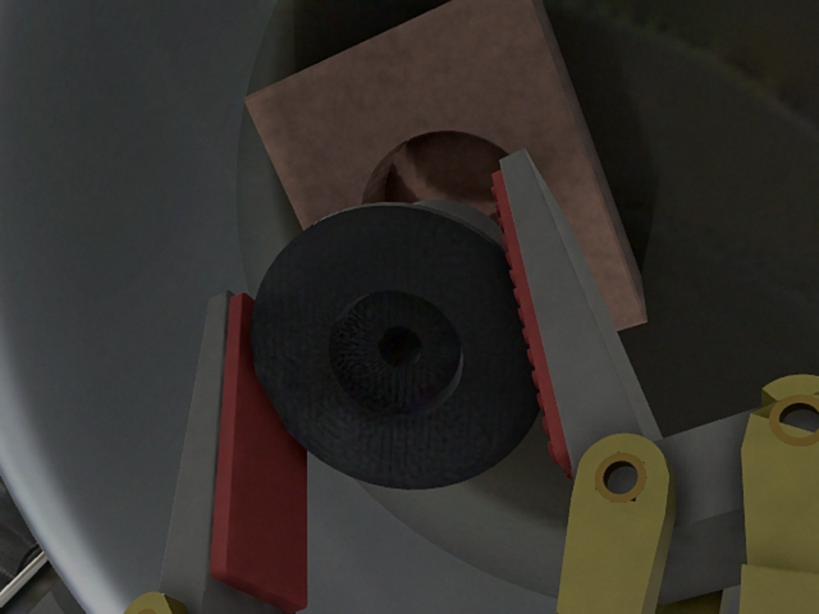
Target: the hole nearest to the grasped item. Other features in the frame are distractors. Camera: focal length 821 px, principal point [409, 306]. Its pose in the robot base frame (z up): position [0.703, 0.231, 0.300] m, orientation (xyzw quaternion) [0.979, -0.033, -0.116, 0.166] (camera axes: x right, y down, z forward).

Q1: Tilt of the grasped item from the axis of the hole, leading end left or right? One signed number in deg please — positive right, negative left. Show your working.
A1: Leading end at [440, 279]
30 mm back along its center line: [412, 326]
If it were straight, that would be at [411, 326]
The difference has a component of 0.8 px right
At about 5.14 px/mm, that's 0.8 / 5.14 = 0.2 mm
Its back end leans asin(0.2 / 30) = 0° that way
So: 0

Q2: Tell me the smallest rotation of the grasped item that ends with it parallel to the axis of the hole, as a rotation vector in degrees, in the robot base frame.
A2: [0, 0, 0]

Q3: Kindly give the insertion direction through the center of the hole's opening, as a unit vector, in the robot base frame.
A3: [0.00, 0.00, -1.00]

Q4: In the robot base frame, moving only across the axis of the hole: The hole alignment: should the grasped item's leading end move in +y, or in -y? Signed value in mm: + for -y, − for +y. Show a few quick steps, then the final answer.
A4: Move right ≈ -0.6 mm, along [0.99, -0.11, 0.00]
Move down in the image ≈ -9.7 mm, along [-0.11, -0.99, 0.00]
y: -0.6 × -0.11 + -9.7 × -0.99 = 9.7 mm
So: -9.7

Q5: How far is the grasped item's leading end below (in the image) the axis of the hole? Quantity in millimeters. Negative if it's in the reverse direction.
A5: 9.7

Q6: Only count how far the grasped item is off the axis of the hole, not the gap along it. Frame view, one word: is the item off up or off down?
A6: down

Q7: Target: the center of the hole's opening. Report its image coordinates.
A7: [448, 222]

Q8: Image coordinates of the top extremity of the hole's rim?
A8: [449, 130]

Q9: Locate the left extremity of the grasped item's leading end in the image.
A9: [361, 274]

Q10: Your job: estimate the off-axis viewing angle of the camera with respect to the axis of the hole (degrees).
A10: 17

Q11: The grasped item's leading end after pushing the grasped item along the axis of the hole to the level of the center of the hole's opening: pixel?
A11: [449, 262]
